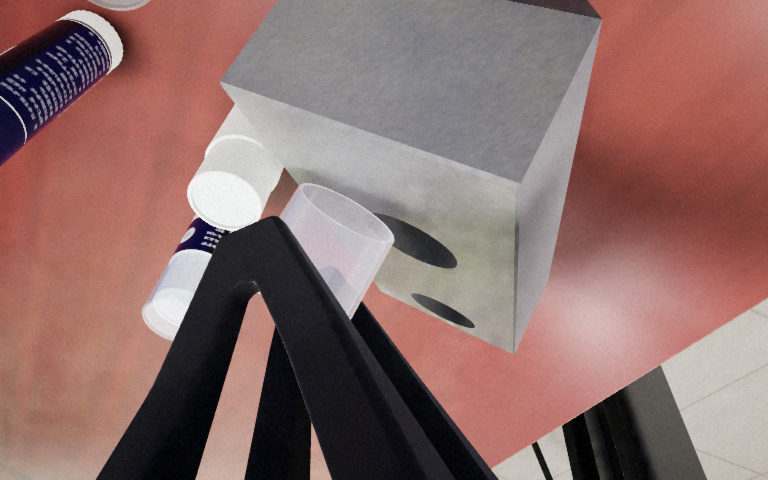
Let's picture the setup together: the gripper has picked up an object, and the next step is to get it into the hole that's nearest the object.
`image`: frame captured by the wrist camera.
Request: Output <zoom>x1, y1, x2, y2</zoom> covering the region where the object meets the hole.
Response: <zoom>170, 0, 490, 320</zoom>
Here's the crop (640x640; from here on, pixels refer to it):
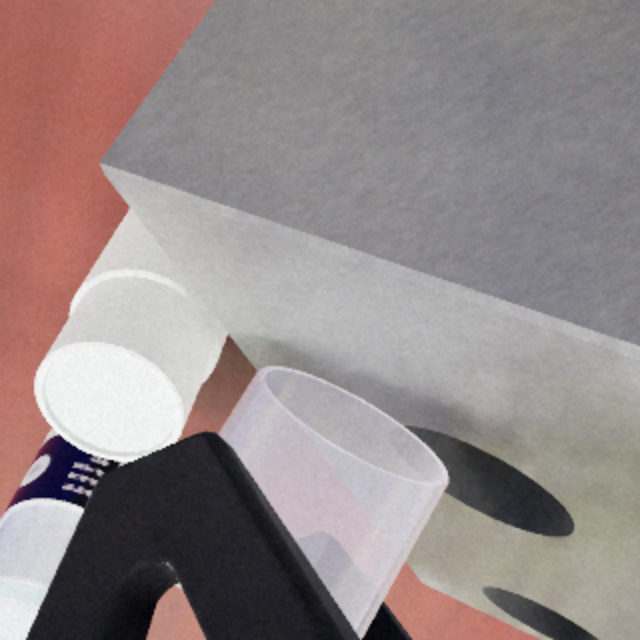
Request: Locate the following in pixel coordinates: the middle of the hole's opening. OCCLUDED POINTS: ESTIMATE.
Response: [480, 483]
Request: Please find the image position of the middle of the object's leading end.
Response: [353, 428]
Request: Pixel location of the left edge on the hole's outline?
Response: [390, 432]
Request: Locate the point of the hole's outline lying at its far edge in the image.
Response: [462, 502]
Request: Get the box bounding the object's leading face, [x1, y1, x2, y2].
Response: [257, 364, 450, 486]
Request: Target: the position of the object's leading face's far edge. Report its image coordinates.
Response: [347, 453]
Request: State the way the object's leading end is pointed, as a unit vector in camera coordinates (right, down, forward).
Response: [0.47, -0.85, 0.24]
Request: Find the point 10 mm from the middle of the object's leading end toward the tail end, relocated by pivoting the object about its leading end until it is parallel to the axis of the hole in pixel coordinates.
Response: [309, 503]
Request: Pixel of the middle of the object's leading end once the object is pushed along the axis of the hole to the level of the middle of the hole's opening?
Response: [371, 397]
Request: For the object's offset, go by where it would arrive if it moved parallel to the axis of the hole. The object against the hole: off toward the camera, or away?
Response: toward the camera
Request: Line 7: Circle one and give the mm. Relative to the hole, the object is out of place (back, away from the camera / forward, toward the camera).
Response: Forward, toward the camera, 8.9 mm
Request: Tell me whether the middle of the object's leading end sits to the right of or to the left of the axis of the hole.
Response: left
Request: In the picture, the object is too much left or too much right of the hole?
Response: Too much left
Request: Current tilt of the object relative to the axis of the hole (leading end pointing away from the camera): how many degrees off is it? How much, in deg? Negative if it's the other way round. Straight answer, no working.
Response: 0
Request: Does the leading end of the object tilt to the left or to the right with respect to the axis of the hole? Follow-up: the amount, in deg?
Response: 0 deg
